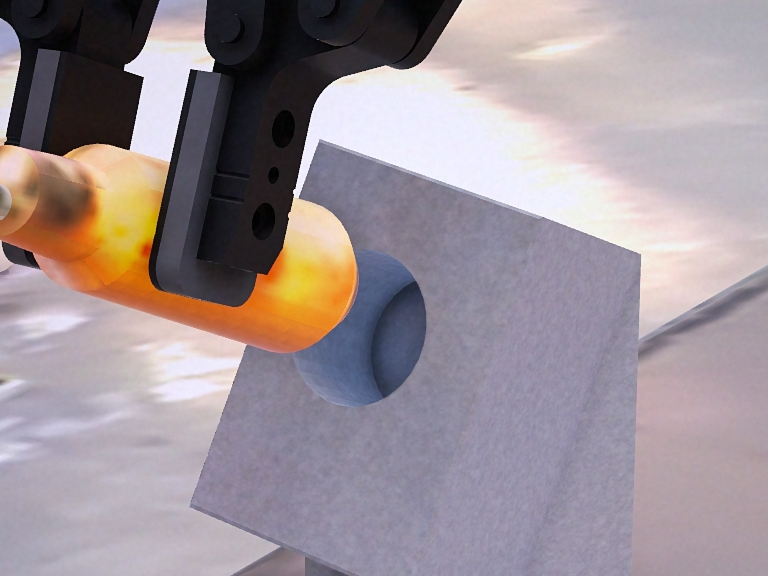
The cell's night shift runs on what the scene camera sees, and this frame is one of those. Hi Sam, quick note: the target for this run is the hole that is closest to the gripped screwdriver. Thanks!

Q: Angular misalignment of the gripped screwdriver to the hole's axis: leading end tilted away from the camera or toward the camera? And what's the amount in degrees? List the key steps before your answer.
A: Leading end at [318, 284]
50 mm back along its center line: [163, 241]
If it were straight, that would be at [182, 244]
The difference has a component of 18.7 px away from the camera
At about 4.81 px/mm, that's 18.7 / 4.81 = 3.9 mm
Its back end leans asin(3.9 / 50) = 4° that way, so its leading end points toward the camera
Answer: 4° toward
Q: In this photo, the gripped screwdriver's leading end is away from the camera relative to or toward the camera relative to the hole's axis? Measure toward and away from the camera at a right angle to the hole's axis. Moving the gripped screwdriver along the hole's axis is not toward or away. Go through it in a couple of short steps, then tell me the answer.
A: Leading end at [318, 284], hole at [357, 327]
Gap along the axis ≈ 25.0 mm
Pushed straight in, it lands at [379, 302]
Its miss has a component of 14.7 px toward the camera
Scale that way ≈ 4.46 px/mm
Offset = 14.7 / 4.46 = 3.3 mm
Answer: toward
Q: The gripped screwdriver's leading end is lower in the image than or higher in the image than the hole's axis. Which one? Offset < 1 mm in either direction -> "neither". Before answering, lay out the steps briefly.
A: Leading end at [318, 284], hole at [357, 327]
Gap along the axis ≈ 25.0 mm
Pushed straight in, it lands at [379, 302]
Its miss has a component of 30.8 px up in the image
Scale that way ≈ 5.09 px/mm
Offset = 30.8 / 5.09 = 6.1 mm
Answer: higher
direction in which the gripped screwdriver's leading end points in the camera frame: [0.53, 0.15, 0.84]
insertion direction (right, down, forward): [0.46, 0.14, 0.88]
